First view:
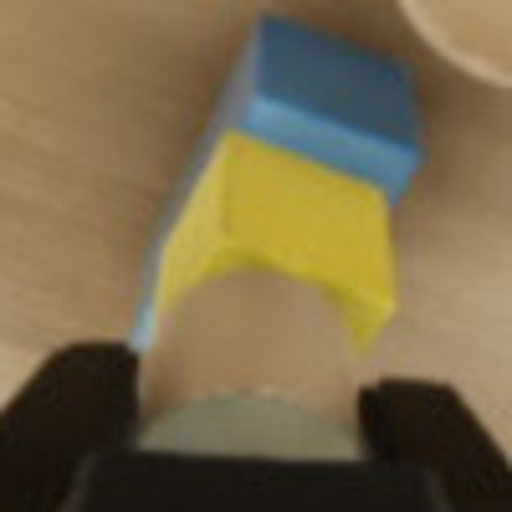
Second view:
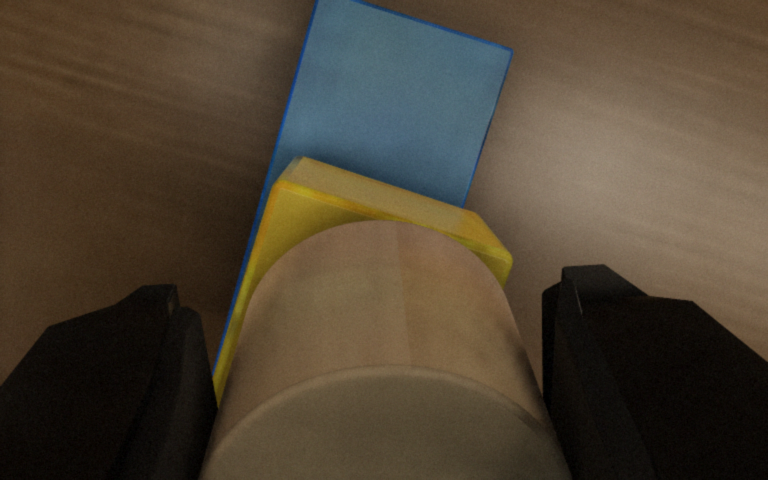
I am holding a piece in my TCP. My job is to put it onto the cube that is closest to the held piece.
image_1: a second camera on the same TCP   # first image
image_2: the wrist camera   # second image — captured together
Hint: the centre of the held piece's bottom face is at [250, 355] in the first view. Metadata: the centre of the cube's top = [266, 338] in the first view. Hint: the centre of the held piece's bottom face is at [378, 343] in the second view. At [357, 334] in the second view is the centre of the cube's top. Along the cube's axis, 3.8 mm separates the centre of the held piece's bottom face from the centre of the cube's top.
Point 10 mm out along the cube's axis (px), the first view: [264, 385]
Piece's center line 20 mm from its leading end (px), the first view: [246, 436]
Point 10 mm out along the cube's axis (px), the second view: [357, 365]
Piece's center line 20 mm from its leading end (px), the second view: [383, 456]
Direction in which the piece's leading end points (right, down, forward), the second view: [-0.03, -0.37, 0.93]
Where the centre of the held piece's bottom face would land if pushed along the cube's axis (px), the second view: [378, 332]
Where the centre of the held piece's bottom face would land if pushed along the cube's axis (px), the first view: [251, 337]

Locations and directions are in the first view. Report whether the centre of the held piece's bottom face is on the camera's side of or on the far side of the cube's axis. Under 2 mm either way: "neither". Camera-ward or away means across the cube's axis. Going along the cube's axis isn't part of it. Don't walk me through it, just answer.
neither

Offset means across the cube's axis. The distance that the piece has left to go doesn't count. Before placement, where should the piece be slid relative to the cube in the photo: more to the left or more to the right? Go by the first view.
It should be slid more to the right.

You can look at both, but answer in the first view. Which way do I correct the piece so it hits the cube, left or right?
right

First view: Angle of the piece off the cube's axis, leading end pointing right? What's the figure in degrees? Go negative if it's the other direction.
-1

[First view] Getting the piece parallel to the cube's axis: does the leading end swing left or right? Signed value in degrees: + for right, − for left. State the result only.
+1

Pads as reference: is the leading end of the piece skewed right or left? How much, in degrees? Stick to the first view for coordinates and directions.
0°

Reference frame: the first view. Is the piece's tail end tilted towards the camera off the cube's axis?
Yes

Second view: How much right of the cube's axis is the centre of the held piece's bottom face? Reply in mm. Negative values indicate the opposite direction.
+2.4

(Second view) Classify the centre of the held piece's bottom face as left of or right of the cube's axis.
Right
